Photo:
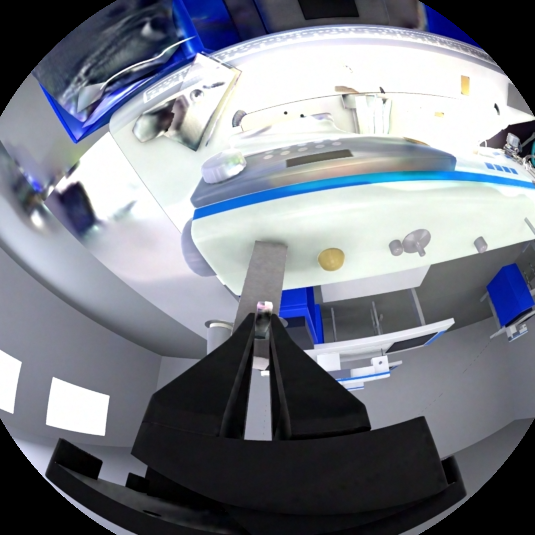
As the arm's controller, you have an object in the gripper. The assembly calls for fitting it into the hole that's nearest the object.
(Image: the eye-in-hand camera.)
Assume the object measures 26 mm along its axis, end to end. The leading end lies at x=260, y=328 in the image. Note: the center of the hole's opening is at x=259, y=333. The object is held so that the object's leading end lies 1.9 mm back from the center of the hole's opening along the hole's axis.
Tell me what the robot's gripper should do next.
Swing the object's tail end 2° right and 5° closer to the camera, pivoting on its leading end. Move the object 0.0024 m closer to the camera. Then guide it straight in.
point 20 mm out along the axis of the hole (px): x=263, y=320
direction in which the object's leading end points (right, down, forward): [-0.10, 0.67, 0.74]
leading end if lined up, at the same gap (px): x=260, y=332
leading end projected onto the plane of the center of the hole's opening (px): x=260, y=329
